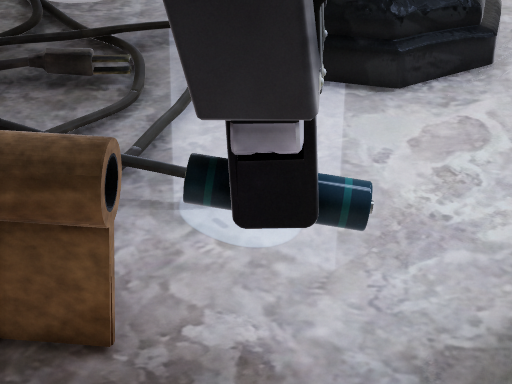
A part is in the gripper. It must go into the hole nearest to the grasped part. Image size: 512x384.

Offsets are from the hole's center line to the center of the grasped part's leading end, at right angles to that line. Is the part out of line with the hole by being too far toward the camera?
Yes
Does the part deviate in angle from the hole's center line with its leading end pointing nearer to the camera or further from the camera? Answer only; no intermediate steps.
nearer
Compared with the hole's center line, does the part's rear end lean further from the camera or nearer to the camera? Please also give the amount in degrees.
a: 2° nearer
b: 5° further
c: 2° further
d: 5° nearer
b
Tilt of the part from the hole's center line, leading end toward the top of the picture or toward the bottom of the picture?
up
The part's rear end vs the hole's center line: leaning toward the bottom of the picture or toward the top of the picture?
down
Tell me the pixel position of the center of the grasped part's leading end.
(185, 177)
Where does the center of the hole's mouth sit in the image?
(111, 182)
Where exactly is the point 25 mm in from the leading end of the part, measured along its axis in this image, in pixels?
(278, 192)
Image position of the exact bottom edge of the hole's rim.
(109, 209)
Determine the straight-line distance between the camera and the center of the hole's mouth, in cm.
29.0 cm
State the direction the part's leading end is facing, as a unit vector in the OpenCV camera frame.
[-0.99, -0.16, 0.00]
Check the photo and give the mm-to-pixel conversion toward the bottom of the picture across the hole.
3.7
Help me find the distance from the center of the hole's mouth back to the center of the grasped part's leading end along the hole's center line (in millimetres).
20
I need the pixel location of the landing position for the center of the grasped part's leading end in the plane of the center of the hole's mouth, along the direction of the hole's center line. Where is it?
(110, 172)
